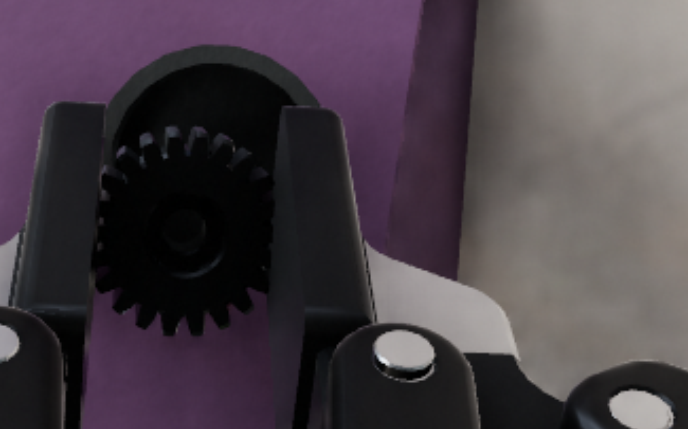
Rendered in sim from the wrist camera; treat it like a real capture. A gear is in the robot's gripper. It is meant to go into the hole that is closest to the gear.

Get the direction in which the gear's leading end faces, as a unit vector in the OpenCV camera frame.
[-0.11, 0.06, 0.99]
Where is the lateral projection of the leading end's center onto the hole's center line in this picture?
[211, 168]
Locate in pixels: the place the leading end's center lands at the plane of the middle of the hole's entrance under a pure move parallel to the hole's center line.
[185, 219]
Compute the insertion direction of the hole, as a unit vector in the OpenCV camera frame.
[-0.01, 0.13, 0.99]
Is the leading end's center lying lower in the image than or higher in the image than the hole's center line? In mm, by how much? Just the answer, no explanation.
lower, 6.0 mm
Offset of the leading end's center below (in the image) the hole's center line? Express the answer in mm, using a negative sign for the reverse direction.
+6.0
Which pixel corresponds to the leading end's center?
[182, 221]
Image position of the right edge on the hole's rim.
[318, 167]
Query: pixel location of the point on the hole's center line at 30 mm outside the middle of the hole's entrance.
[199, 171]
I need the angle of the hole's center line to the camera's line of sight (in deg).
2.8 degrees
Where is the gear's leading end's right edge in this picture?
[278, 220]
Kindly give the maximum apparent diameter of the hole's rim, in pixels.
212 px
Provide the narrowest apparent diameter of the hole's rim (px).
207 px
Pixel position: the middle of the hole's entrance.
[213, 167]
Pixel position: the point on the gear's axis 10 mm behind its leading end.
[185, 232]
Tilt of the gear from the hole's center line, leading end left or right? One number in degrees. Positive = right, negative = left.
-5.7
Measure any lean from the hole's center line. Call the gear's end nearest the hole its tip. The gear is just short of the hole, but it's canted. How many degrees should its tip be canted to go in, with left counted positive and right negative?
-5.7°
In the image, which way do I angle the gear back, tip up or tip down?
Tip down
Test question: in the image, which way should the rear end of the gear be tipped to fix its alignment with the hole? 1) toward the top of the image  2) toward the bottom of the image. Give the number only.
1
